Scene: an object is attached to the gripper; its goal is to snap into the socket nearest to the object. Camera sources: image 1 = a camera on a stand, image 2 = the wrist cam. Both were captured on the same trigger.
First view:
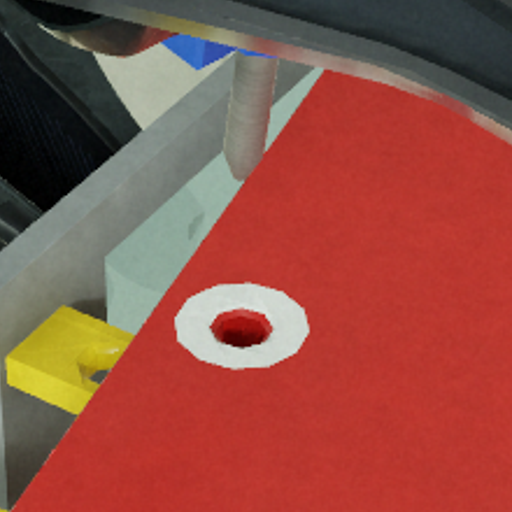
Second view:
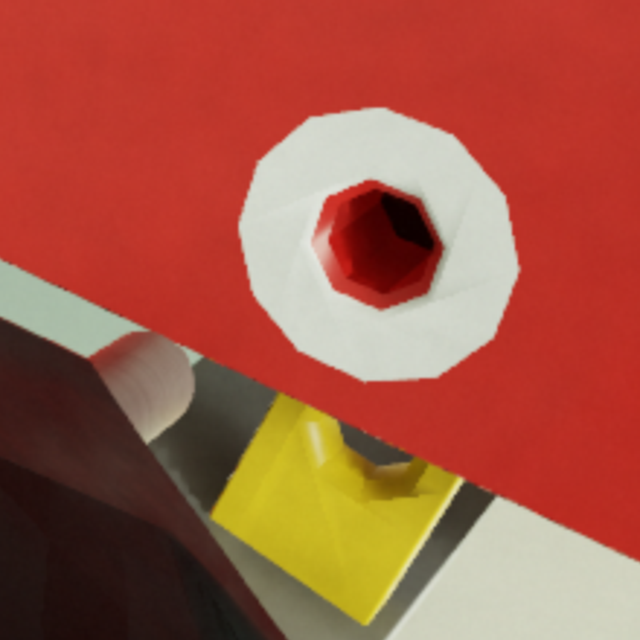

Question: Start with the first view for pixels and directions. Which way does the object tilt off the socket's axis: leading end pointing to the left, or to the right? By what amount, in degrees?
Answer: 5 degrees left
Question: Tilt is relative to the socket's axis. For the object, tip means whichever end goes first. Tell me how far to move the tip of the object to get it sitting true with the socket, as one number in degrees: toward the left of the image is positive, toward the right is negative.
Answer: -5°
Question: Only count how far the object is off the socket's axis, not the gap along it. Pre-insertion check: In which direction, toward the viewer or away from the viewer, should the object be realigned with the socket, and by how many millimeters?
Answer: Toward the viewer, 4.4 mm
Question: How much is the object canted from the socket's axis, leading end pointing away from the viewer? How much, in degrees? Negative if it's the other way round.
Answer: 7
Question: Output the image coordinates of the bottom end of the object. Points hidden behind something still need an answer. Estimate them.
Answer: (239, 177)
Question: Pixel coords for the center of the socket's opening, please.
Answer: (241, 325)
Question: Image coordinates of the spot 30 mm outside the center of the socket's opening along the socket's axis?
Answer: (244, 163)
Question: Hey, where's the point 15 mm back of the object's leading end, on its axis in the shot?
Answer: (251, 99)
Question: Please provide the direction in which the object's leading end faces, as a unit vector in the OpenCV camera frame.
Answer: [-0.10, 0.72, 0.68]
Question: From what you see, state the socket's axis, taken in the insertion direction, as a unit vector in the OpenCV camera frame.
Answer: [0.00, 0.80, 0.60]
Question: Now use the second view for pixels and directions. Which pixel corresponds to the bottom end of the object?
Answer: (173, 360)
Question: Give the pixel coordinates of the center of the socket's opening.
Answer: (373, 247)
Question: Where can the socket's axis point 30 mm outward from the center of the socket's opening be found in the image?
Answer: (200, 383)
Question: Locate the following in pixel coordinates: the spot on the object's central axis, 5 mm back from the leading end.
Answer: (146, 379)
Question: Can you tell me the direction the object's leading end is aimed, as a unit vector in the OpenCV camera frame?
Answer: [0.46, -0.16, 0.87]
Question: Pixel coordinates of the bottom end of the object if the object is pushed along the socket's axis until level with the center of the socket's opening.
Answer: (315, 254)
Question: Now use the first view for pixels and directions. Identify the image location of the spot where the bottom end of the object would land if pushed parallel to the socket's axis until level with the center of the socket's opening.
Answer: (237, 306)
